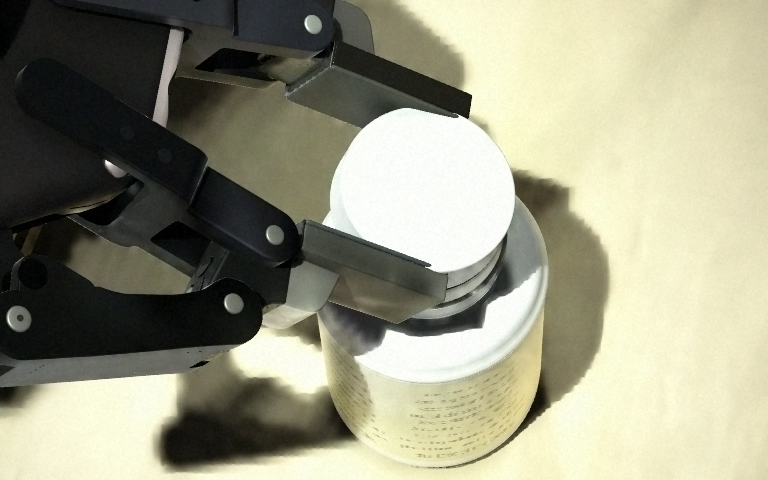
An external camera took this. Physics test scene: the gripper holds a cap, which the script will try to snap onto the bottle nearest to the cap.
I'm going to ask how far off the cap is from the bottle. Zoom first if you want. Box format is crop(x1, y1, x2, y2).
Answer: crop(230, 20, 580, 370)
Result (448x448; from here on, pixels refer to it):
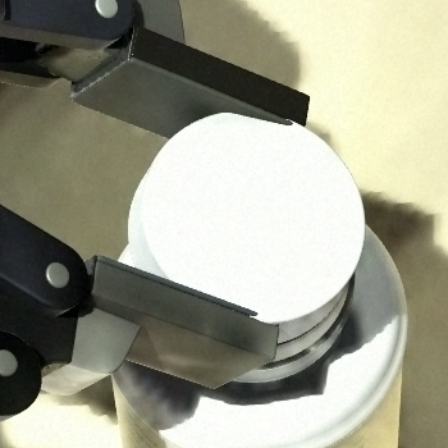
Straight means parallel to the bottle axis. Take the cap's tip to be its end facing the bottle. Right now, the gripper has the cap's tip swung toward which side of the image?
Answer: Left
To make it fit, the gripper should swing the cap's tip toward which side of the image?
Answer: Right
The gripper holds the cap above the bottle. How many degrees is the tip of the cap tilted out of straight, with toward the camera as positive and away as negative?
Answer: -3°
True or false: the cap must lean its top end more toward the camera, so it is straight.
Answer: False
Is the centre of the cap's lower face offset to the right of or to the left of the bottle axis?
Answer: left
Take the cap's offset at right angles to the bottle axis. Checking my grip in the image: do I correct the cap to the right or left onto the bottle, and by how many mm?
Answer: Right, 1.8 mm
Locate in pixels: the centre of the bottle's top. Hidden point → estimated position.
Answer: (251, 259)
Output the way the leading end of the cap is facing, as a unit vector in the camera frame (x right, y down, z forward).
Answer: [-0.20, 0.36, 0.91]
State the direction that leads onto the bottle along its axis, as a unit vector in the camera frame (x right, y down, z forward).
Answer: [0.03, 0.40, 0.92]
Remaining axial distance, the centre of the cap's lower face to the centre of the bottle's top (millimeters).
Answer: 8.5 mm
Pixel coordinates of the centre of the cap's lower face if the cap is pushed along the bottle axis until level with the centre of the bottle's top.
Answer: (241, 259)
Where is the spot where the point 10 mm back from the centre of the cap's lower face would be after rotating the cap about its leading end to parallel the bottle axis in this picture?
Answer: (239, 215)
